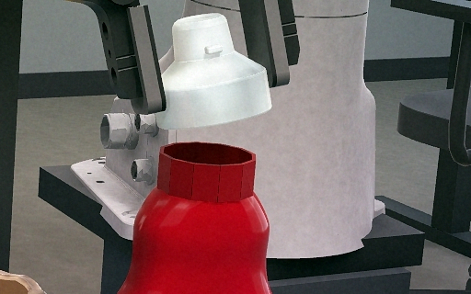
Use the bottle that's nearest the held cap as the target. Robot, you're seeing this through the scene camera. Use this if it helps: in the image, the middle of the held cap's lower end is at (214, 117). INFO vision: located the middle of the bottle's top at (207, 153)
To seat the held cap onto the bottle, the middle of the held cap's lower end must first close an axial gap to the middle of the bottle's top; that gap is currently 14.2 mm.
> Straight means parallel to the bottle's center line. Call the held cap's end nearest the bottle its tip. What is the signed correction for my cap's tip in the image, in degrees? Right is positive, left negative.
-14°
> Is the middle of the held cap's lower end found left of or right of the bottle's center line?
Right
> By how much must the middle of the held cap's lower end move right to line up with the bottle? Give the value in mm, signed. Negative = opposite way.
-1
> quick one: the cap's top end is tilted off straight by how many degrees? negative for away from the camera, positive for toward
-3°
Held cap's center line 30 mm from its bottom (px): (201, 34)
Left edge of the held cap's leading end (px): (157, 126)
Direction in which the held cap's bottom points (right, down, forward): [0.16, 0.97, 0.17]
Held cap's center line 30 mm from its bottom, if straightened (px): (221, 34)
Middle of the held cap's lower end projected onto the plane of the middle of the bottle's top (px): (211, 155)
